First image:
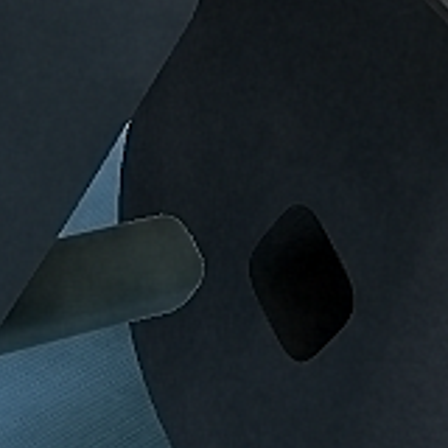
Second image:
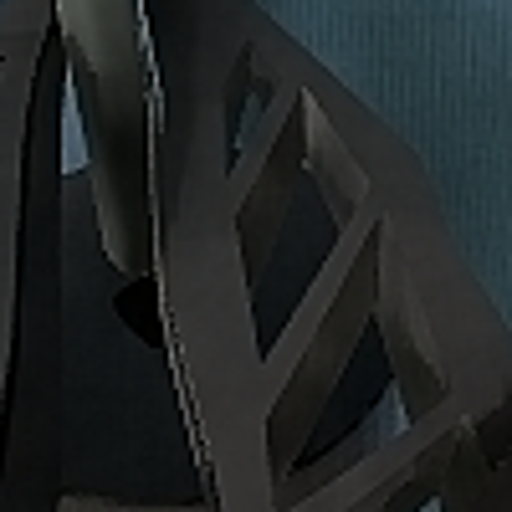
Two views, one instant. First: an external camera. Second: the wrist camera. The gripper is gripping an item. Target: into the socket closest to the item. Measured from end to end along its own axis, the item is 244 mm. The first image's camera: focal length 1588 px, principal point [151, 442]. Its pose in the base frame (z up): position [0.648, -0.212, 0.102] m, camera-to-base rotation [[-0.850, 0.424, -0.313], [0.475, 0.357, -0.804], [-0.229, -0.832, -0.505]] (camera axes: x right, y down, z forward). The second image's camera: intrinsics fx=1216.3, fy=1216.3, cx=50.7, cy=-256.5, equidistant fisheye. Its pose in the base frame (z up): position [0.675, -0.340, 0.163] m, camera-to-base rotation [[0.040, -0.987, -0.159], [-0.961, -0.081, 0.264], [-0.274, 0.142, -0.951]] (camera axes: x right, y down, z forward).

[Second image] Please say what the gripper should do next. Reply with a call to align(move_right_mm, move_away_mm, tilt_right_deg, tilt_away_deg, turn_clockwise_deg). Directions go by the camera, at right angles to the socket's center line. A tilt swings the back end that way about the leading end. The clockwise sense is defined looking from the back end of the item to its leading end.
align(2.2, 3.9, 1, -3, 0)
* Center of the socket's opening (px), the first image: [299, 284]
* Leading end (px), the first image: [181, 259]
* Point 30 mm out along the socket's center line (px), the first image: [2, 342]
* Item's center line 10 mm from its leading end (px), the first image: [80, 284]
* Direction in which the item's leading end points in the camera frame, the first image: [0.80, -0.25, 0.54]
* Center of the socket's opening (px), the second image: [169, 303]
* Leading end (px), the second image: [143, 257]
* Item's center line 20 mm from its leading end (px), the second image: [118, 122]
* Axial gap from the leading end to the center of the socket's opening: 13.6 mm
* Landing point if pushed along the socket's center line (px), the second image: [155, 330]
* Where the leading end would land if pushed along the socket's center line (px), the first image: [308, 237]
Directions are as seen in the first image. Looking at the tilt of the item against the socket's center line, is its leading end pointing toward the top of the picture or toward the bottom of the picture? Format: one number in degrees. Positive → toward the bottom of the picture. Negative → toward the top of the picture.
-3.0
